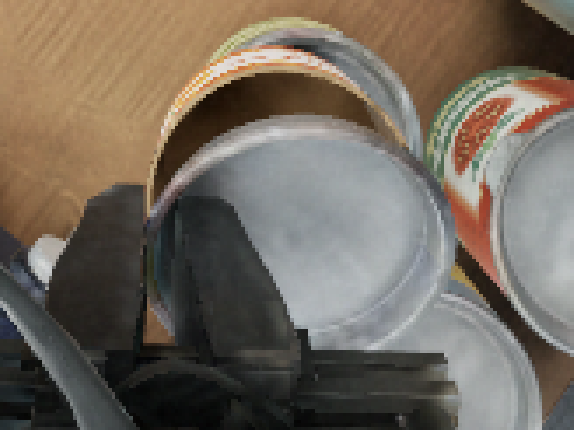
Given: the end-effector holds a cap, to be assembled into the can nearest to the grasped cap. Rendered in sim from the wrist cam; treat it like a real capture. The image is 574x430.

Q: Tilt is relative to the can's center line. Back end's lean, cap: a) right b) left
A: a
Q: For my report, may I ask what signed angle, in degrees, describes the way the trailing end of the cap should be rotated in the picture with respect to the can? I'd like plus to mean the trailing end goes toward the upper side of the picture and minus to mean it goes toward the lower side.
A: +27°
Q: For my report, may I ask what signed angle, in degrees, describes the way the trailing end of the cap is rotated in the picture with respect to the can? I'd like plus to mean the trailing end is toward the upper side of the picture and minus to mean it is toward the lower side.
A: -27°
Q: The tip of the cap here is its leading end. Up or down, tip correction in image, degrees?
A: Down 27°
